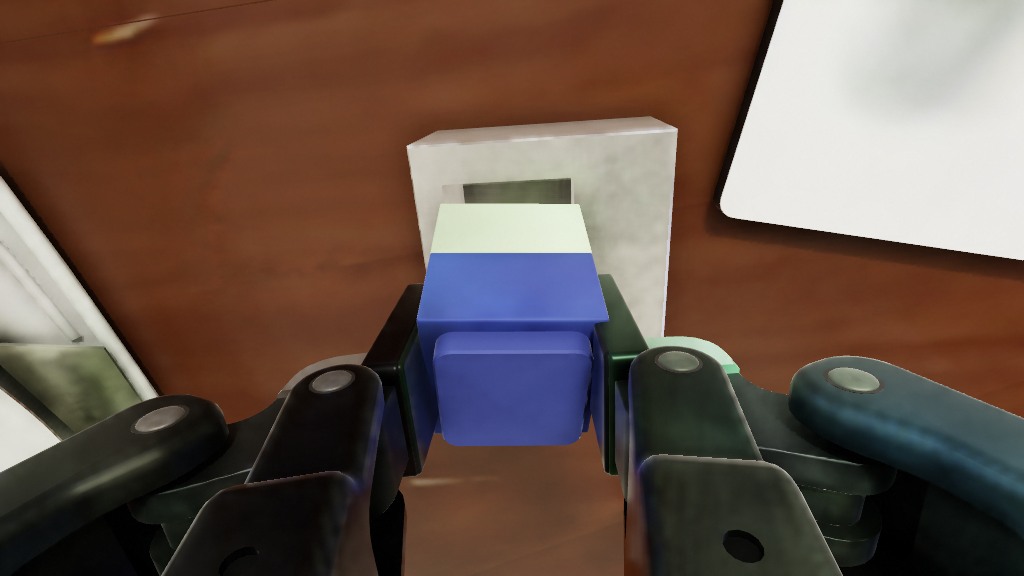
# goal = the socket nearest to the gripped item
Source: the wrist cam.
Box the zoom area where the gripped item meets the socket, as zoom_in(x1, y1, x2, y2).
zoom_in(320, 20, 740, 440)
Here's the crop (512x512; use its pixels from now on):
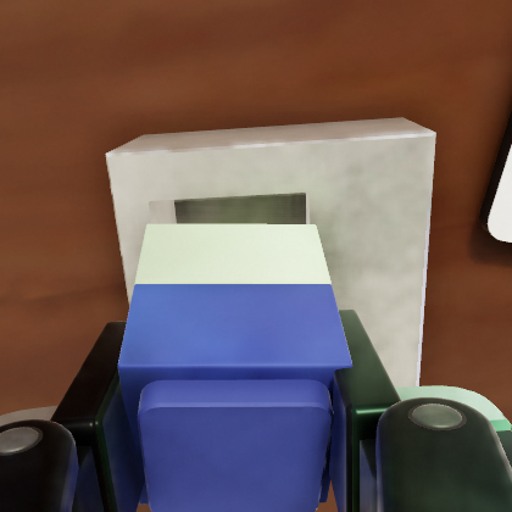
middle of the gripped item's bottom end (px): (230, 292)
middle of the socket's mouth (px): (233, 273)
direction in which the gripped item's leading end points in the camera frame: [-0.02, -0.63, 0.78]
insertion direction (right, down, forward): [0.08, -0.41, 0.91]
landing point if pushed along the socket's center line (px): (233, 281)
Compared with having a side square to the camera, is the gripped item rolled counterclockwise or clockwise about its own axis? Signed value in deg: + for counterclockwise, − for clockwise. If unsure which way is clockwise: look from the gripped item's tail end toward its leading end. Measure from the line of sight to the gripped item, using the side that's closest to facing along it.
-2
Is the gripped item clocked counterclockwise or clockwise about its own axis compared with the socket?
clockwise
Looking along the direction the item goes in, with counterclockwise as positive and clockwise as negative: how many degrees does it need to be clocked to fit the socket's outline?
5°
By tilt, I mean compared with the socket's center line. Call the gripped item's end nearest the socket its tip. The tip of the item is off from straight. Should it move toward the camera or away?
away
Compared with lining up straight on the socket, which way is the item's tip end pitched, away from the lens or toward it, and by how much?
Toward the lens, 13°
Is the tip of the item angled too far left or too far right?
Too far left
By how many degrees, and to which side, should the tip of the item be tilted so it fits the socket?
9° to the right
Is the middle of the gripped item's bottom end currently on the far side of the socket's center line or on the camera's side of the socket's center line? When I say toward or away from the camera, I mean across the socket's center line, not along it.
far side
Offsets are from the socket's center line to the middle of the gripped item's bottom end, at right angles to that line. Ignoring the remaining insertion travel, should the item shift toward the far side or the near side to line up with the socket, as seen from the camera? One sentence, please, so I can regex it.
It should shift toward the near side.
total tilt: 15°
